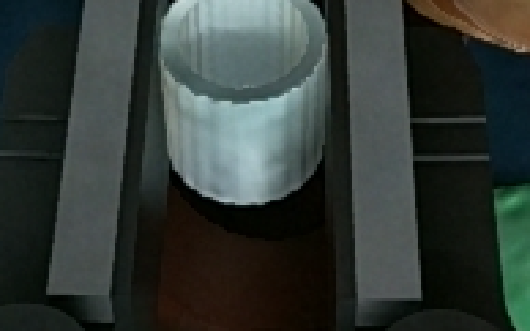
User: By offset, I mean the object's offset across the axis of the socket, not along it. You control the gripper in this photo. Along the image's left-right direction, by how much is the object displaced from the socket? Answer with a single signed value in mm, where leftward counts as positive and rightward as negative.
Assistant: +1.7 mm
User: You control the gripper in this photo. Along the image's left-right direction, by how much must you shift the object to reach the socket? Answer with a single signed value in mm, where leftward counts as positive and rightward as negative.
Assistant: -1.7 mm
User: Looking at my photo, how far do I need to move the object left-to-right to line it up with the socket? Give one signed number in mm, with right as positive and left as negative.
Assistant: +1.7 mm
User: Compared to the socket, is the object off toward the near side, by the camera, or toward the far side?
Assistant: Toward the near side, 3.3 mm.
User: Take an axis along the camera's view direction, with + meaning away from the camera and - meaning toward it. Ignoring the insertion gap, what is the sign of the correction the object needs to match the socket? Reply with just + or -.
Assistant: +
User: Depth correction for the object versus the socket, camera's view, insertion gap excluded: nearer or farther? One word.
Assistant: farther
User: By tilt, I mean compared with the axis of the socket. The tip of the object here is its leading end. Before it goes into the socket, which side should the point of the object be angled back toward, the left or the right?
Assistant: It should be angled back toward the left.
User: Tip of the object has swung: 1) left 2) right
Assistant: 2
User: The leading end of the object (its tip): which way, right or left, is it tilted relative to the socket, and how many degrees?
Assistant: Right, 12.4°
